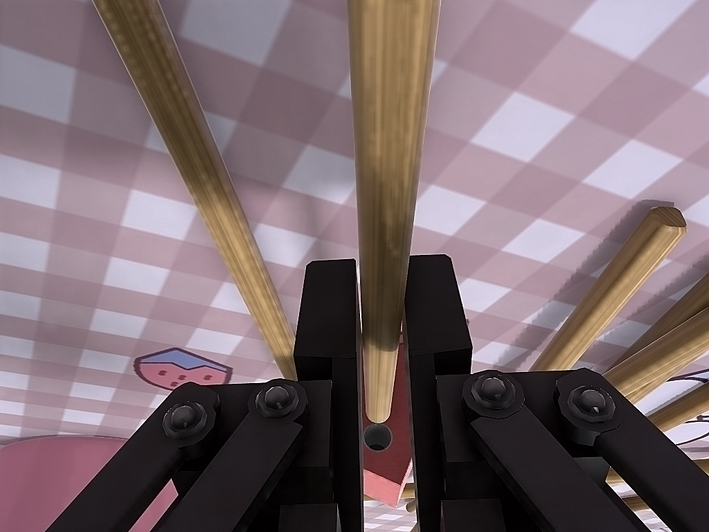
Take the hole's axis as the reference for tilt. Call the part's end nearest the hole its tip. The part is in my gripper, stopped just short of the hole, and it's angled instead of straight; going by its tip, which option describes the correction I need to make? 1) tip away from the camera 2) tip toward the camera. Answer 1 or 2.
2
